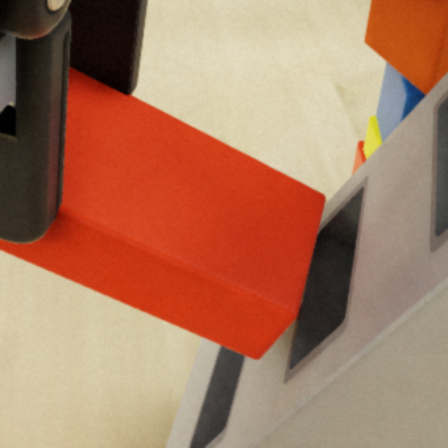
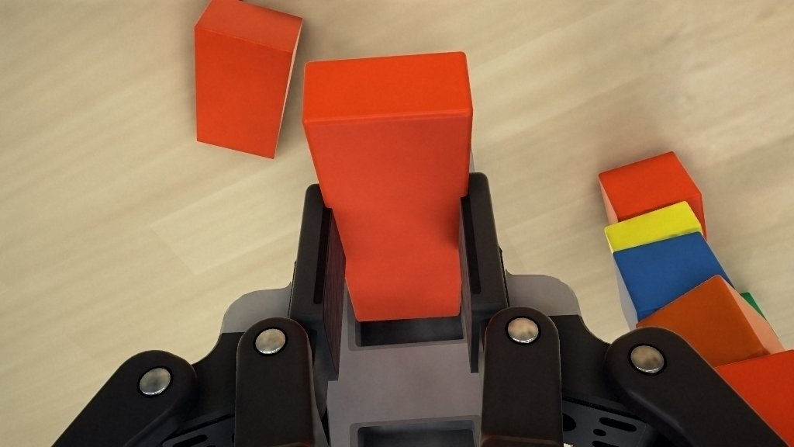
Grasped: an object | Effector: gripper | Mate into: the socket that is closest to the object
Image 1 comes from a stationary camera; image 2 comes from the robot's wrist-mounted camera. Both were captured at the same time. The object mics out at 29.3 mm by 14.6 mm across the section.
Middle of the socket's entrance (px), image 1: x=328, y=272
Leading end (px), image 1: x=295, y=273
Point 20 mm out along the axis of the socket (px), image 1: x=228, y=219
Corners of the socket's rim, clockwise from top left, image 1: x=364, y=184, x=344, y=321, x=288, y=372, x=316, y=234
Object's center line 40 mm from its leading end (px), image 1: x=78, y=170
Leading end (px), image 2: x=406, y=296
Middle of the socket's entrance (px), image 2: x=408, y=314
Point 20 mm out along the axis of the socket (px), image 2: x=404, y=289
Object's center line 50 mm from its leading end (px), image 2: x=397, y=203
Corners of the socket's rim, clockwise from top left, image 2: x=354, y=291, x=460, y=283, x=465, y=339, x=355, y=347
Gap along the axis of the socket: 4.3 mm
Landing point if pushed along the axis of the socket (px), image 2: x=407, y=301
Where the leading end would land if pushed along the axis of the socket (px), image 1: x=316, y=284

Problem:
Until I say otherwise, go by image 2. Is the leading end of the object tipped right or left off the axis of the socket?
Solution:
Left

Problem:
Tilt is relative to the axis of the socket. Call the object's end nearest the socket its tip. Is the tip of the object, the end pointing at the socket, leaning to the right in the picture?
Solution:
No

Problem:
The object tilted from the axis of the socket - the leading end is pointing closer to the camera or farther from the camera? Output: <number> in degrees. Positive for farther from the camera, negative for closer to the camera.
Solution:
-3.5

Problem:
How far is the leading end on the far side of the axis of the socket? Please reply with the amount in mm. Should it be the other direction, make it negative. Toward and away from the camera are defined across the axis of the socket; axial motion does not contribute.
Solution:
4.1
